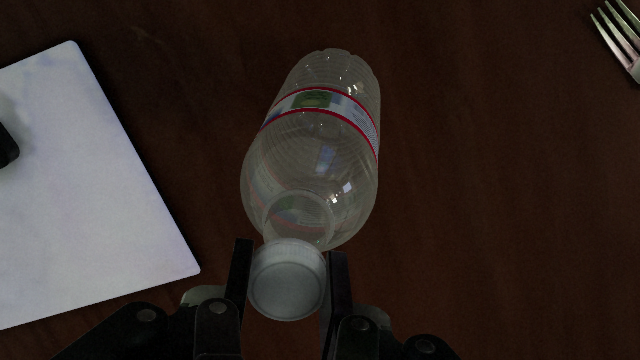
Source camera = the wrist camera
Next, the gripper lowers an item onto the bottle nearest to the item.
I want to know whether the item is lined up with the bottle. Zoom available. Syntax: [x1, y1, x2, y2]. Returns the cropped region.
[230, 180, 380, 330]
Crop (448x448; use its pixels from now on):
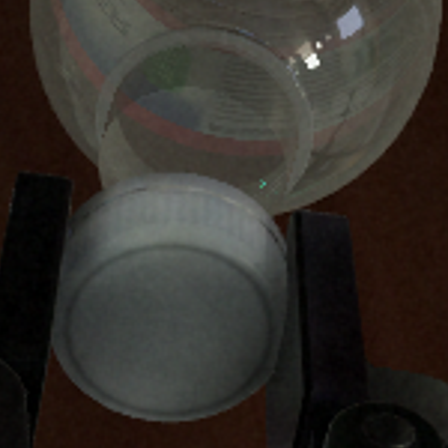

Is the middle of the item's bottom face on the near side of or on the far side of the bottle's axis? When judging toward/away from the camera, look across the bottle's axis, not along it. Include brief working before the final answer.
Leading end at (171, 272), bottle at (192, 171)
Gap along the axis ≈ 16.8 mm
Pushed straight on, it lands at (190, 198)
Its miss has a component of 26.9 px to the far side
Scale that way ≈ 6.57 px/mm
Offset = 26.9 / 6.57 = 4.1 mm
=> Far side

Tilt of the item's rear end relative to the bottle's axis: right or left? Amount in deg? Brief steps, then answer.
Leading end at (171, 272)
10 mm back along its center line: (169, 322)
If it were straight, that would be at (158, 322)
The difference has a component of 10.7 px right
At about 8.66 px/mm, that's 10.7 / 8.66 = 1.2 mm
Its rear end leans asin(1.2 / 10) = 7° that way, so its leading end points left
=> Right, 7°
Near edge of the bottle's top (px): (213, 89)
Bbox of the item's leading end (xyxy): [52, 170, 290, 368]
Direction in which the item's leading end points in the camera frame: [-0.03, -0.43, 0.90]
